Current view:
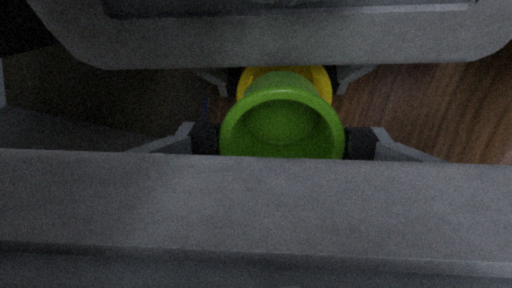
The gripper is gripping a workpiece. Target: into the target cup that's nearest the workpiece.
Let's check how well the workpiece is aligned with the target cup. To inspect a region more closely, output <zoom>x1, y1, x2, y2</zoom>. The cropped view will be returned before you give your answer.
<zoom>230, 20, 380, 170</zoom>
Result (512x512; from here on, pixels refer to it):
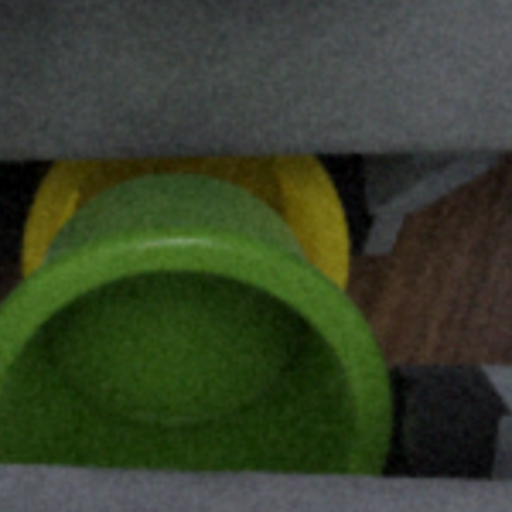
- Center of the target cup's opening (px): (184, 268)
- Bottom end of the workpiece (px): (173, 304)
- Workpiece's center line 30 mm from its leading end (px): (174, 406)
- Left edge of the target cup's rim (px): (52, 279)
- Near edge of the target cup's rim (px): (175, 134)
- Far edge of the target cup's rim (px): (193, 391)
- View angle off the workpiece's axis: 24°
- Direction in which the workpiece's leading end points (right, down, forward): [0.06, -0.50, 0.86]
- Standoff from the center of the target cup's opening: 29.4 mm
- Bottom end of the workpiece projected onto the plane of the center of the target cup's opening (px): (170, 249)
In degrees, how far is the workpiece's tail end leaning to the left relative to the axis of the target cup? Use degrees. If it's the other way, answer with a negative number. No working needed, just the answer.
1
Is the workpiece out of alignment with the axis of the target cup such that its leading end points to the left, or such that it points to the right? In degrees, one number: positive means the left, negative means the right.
-1
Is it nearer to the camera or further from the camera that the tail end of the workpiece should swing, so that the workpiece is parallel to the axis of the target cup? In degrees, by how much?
Nearer, 6°
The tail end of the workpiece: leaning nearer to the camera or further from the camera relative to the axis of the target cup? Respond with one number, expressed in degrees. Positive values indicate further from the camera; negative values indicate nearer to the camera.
6
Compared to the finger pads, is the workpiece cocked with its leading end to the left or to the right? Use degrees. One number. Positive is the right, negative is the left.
0
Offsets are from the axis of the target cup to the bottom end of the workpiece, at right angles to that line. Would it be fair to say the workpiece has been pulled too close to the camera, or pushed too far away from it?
pulled
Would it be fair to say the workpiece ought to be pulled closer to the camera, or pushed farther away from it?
pushed
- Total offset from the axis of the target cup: 4.1 mm
